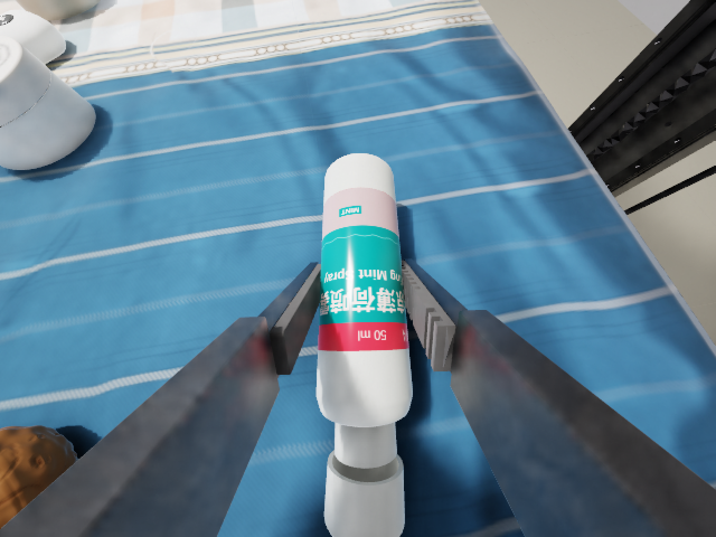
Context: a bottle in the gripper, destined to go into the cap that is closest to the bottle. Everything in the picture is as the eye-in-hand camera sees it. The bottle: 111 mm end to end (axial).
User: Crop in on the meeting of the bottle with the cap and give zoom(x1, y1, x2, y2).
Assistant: zoom(210, 217, 530, 537)
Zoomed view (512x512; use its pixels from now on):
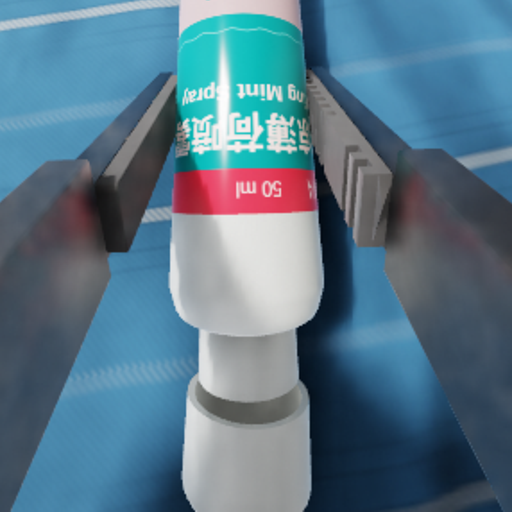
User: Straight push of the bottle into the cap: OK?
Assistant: Not yet. Swing the bottle's back end 3° right, pivoting on its leading end. Then push it straight in.
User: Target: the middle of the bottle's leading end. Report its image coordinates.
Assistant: [248, 373]
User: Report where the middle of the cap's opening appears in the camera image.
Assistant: [247, 389]
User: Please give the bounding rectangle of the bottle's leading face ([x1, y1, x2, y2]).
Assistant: [199, 351, 298, 402]
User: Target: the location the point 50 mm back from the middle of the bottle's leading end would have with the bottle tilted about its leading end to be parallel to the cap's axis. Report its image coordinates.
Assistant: [253, 133]
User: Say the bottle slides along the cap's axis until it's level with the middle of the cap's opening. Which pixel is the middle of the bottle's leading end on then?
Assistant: [248, 388]
